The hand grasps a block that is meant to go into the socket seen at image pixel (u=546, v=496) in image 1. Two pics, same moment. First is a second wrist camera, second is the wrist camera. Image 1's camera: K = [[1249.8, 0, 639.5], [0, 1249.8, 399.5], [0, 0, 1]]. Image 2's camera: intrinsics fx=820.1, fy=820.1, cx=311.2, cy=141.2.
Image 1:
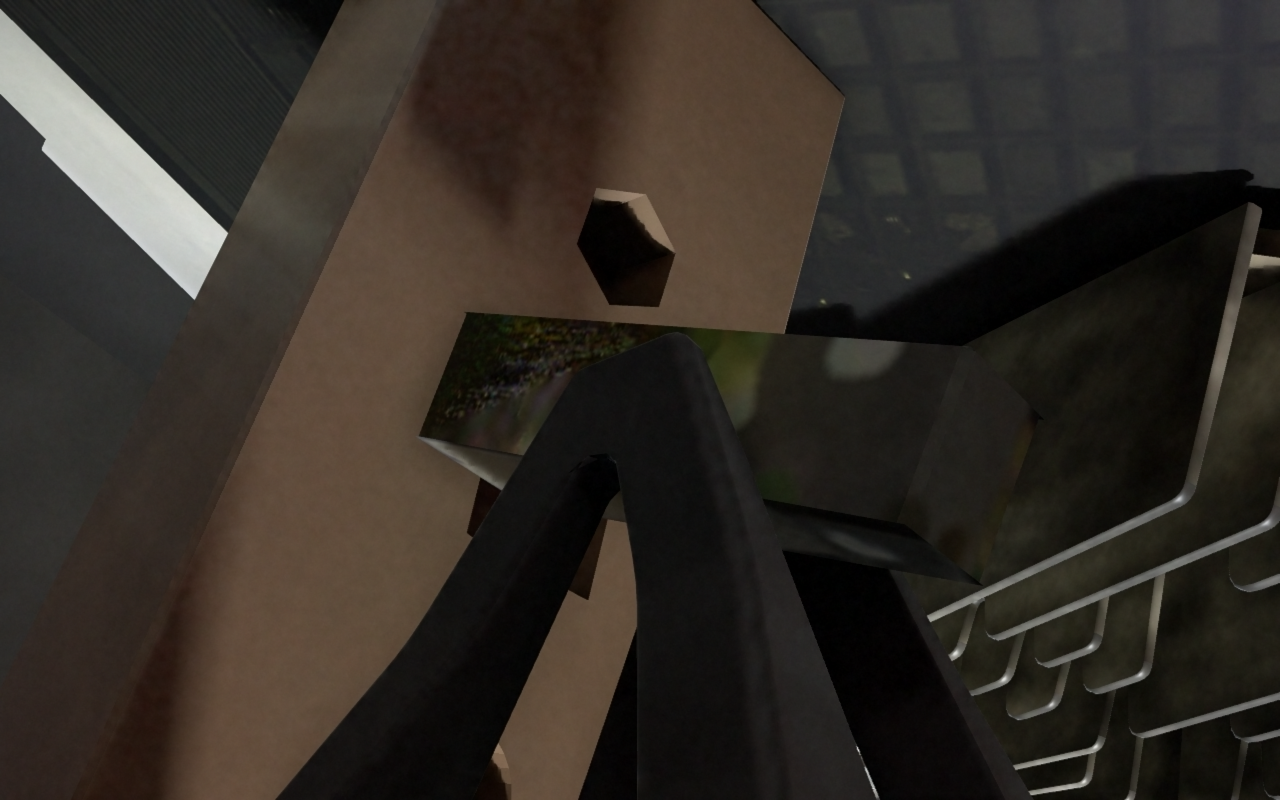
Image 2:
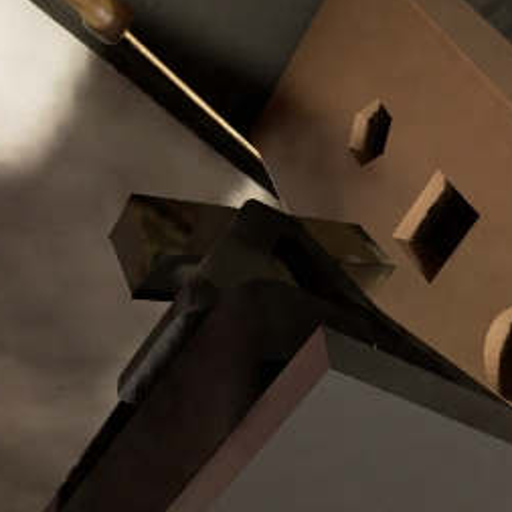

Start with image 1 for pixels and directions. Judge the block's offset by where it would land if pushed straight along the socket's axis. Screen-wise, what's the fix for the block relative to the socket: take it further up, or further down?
Take it further down on the screen.

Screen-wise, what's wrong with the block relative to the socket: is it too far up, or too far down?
It's too far up on the screen.

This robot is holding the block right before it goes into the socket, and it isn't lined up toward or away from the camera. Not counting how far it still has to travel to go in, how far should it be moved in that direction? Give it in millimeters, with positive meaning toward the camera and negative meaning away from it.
-14.9 mm

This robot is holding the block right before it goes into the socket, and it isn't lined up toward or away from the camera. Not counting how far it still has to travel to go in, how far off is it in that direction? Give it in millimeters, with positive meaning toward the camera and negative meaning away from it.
+14.9 mm

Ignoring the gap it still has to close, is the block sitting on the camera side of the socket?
Yes

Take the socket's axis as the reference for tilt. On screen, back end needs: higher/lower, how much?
Higher, 11°

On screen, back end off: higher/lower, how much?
Lower, 11°

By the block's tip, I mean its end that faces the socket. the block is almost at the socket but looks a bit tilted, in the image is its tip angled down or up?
its tip is angled up.

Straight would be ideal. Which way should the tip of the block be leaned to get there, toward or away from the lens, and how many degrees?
Toward the lens, 2°

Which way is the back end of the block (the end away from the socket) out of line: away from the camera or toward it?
Toward it
